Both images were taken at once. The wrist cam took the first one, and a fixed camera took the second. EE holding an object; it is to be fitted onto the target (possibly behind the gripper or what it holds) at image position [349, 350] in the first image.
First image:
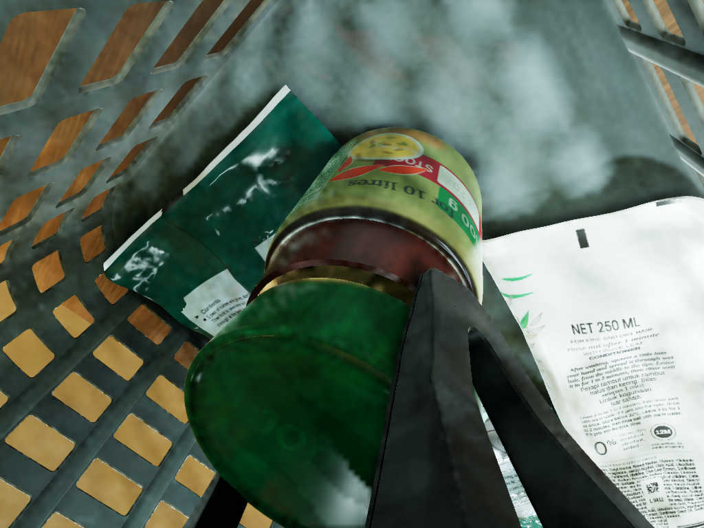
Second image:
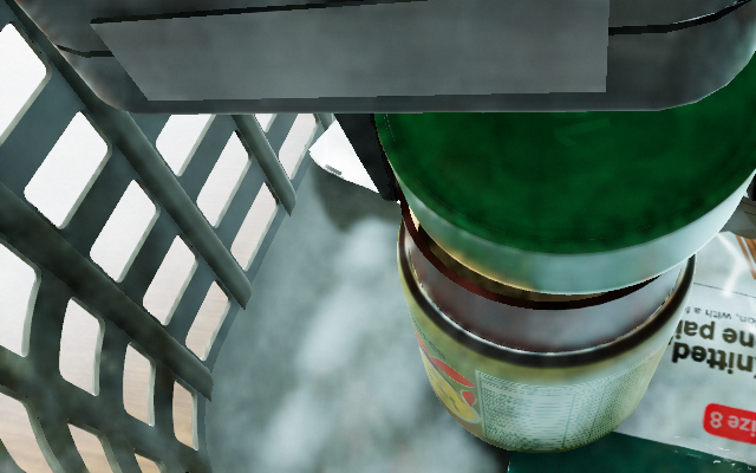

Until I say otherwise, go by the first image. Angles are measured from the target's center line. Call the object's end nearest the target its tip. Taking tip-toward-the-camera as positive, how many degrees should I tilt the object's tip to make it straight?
7 degrees

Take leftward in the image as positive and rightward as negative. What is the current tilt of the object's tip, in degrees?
-8°

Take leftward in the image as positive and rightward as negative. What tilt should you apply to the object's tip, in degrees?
8°

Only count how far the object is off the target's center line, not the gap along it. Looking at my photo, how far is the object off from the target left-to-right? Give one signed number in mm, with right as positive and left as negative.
+2.6 mm

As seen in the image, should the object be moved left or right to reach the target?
Left

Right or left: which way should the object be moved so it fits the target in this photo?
left

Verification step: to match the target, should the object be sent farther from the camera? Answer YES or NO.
NO

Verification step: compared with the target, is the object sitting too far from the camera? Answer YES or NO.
YES

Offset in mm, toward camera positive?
-5.0 mm
